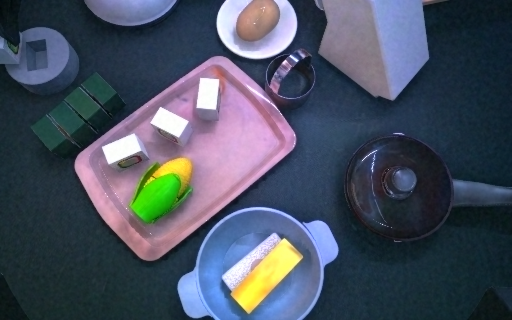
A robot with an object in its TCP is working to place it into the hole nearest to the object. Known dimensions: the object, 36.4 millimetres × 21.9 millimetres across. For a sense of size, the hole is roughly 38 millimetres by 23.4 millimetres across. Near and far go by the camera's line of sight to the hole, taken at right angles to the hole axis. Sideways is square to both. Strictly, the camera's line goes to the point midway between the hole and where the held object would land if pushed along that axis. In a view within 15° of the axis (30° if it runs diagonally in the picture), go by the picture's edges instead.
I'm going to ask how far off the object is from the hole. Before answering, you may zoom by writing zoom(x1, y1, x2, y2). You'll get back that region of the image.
zoom(0, 0, 100, 100)
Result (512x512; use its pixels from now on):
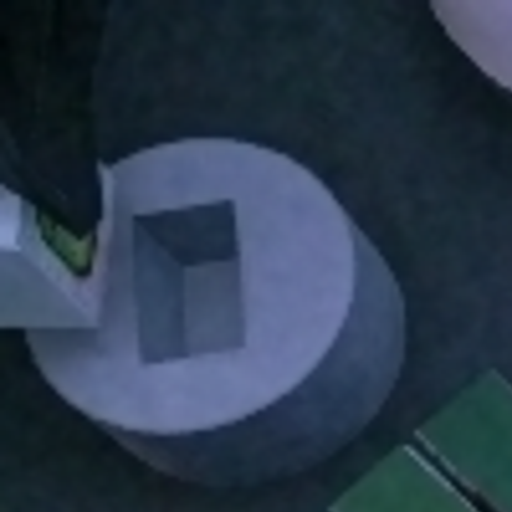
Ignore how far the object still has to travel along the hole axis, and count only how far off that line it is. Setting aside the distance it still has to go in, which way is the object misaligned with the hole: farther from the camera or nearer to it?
Farther
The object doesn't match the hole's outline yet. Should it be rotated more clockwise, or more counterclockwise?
It should be rotated more counterclockwise.
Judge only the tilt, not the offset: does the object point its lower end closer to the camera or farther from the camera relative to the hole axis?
Farther
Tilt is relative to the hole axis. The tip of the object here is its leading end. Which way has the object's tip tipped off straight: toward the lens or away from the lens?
Away from the lens, by 5.3°.
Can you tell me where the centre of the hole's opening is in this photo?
[187, 281]
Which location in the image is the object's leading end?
[57, 252]
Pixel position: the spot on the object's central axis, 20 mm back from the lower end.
[11, 206]
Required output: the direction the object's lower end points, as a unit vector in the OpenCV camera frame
[-0.11, 0.22, 0.97]
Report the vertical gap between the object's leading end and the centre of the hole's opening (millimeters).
7.3 mm
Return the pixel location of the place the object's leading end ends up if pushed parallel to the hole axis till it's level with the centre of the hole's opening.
[76, 270]
